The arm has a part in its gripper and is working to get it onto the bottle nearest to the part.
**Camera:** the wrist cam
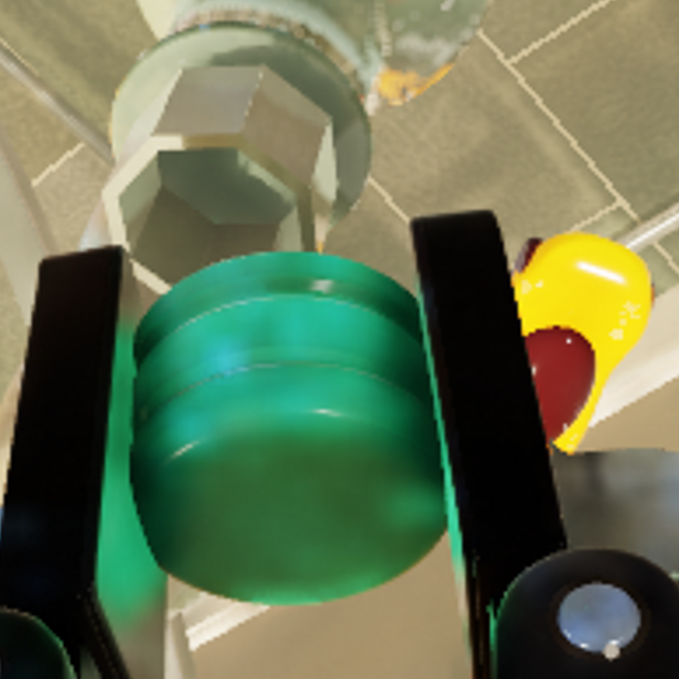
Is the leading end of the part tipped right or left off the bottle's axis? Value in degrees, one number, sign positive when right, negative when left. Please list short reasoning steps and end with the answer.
Leading end at (284, 361)
10 mm back along its center line: (288, 454)
If it were straight, that would be at (264, 440)
The difference has a component of 27.7 px right
At about 12.73 px/mm, that's 27.7 / 12.73 = 2.2 mm
Its rear end leans asin(2.2 / 10) = 13° that way, so its leading end points left
=> -13
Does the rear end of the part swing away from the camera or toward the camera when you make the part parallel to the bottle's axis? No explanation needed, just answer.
Toward
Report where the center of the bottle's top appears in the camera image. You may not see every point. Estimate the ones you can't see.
(210, 225)
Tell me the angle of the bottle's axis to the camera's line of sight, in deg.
36°
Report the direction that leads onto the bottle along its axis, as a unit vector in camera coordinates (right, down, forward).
[0.15, -0.65, 0.74]
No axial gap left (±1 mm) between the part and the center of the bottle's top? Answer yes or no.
No
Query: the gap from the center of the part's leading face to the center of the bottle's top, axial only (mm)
16.2 mm
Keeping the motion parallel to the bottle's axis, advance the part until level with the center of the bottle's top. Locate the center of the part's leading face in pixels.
(311, 251)
